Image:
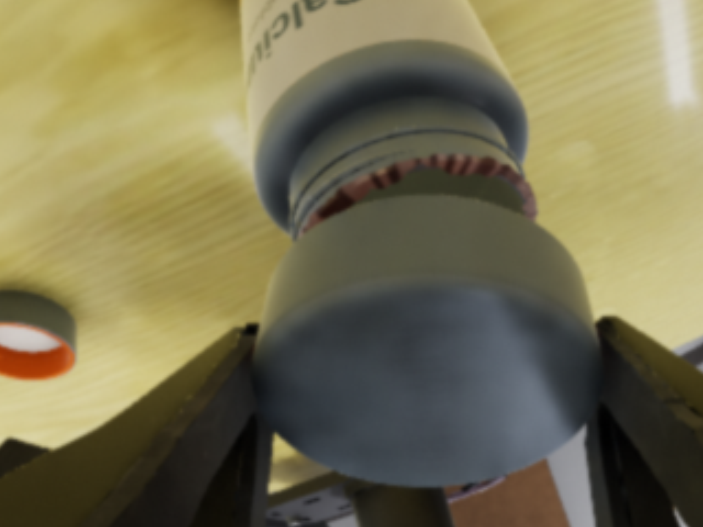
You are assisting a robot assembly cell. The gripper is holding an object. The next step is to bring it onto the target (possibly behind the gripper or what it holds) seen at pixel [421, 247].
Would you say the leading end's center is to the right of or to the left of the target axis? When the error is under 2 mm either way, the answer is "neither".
left

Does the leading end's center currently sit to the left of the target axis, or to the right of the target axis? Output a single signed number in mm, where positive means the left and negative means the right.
3

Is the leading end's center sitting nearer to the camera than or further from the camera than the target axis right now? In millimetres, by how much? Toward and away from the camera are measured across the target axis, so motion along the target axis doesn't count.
4 mm further

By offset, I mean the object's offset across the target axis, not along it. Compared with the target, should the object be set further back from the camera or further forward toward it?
Further forward

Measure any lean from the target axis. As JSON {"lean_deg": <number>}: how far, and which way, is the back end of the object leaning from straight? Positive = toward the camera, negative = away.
{"lean_deg": 16}

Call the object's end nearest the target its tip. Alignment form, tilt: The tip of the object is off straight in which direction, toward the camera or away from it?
The tip is off straight by 16° away from the camera.

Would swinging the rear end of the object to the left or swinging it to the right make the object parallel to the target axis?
right

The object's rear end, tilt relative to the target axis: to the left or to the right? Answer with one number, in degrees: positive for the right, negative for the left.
-11

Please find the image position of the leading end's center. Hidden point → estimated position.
(427, 323)

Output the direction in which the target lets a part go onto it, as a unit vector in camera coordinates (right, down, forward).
[-0.24, -0.72, 0.64]

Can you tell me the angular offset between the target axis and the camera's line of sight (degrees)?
55

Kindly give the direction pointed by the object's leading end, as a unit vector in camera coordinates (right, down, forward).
[0.00, -0.58, 0.82]

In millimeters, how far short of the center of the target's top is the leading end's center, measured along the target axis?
11 mm

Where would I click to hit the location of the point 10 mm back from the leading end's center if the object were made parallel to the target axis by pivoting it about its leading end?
(443, 379)

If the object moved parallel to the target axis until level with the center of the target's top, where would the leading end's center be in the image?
(410, 266)

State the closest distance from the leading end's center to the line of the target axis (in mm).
5
